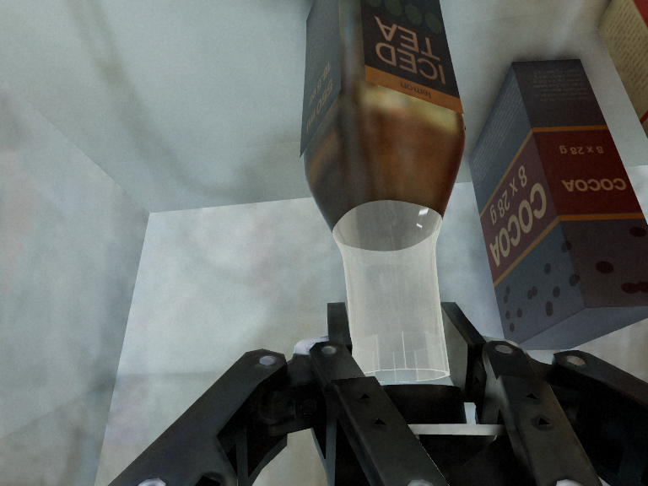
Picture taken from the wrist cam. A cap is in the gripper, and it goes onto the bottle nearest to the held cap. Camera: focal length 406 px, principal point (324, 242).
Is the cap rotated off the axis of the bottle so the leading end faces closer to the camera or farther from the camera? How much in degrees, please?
0.3° closer
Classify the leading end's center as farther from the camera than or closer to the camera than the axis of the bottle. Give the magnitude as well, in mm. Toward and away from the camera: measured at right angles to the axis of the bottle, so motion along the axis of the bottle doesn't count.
Hard to tell from this view: somewhere between 5.0 mm closer and 7.0 mm farther. I'd look again from closer, or from another side.
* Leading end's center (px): (401, 390)
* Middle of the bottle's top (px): (400, 376)
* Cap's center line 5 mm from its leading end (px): (402, 405)
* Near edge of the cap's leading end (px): (401, 384)
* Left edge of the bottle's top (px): (351, 378)
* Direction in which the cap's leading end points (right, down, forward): [-0.01, -0.91, 0.43]
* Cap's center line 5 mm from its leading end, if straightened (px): (403, 405)
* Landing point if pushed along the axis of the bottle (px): (400, 375)
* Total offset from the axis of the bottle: 1.6 mm
